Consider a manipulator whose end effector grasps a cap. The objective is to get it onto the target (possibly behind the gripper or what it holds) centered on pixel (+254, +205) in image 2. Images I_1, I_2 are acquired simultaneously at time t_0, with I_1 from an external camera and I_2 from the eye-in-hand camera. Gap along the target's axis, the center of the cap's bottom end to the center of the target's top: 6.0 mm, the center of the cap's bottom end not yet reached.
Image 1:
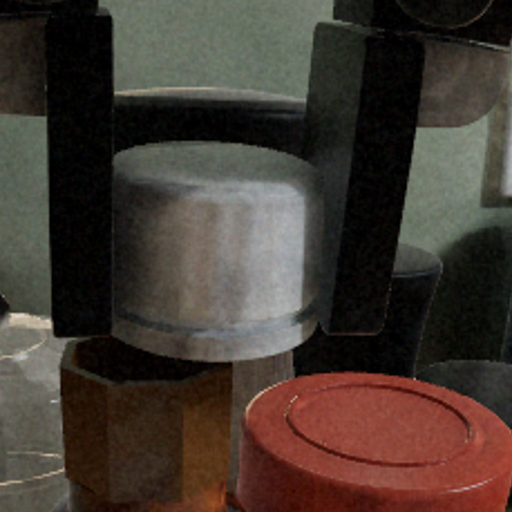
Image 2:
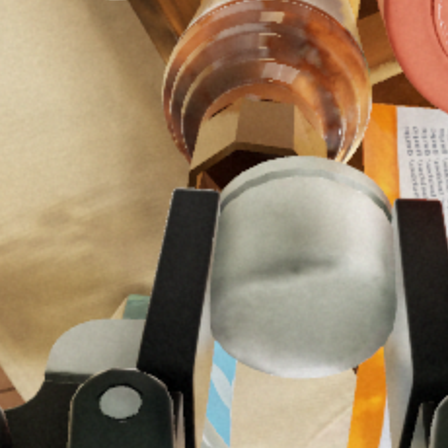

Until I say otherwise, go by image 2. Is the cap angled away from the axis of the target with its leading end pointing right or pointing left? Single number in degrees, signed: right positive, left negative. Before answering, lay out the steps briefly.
Leading end at (302,230)
20 mm back along its center line: (301,321)
If it were straight, that would be at (301,308)
The difference has a component of 1.4 px right
At about 7.11 px/mm, that's 1.4 / 7.11 = 0.2 mm
Its rear end leans asin(0.2 / 20) = 1° that way, so its leading end points left
Answer: -1

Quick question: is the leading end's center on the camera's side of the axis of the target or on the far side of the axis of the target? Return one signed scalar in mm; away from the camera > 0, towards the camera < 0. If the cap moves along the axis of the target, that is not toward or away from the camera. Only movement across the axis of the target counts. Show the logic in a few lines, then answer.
Image 2: leading end at (302,230), target at (254,205)
Image 1: leading end at (206,310), target at (146,353)
Let g be the gap along the axis, d the offset away from image 2's camera, and s the offset to the right in image 2
s ≈ 7.9 mm
In image 2 it looks 3.1 mm out along the axis: 0.53 g + 0.85 d - 0.04 s = 3.1
In image 1 it looks 5.7 mm out along the axis: 0.94 g - 0.35 d + 0.03 s = 5.7
Solving: g = 5.9 mm, d = 0.3 mm
Answer: 0.3

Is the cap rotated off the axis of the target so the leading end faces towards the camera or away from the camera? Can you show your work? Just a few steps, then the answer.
If it were straight, the cap would be seen about 33° from end-on
It's seen about 41° from end-on
Its rear end leans 41 - 33 = 8° away from the camera, so its leading end points towards the camera
Answer: towards

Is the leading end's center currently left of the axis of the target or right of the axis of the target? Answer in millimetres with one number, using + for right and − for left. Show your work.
Leading end at (302,230), target at (254,205)
Gap along the axis ≈ 6.0 mm
Pushed straight on, it lands at (303,210)
Its miss has a component of 48.4 px right
Scale that way ≈ 6.1 px/mm
Offset = 48.4 / 6.1 = 7.9 mm
Answer: 7.9
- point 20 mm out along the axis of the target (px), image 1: (147,205)
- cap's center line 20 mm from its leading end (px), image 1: (216,163)
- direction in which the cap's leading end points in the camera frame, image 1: [-0.08, 0.84, 0.54]
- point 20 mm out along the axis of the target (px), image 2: (247,277)
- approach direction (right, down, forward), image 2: [0.01, -0.45, 0.90]
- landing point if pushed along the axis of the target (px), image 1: (205,352)
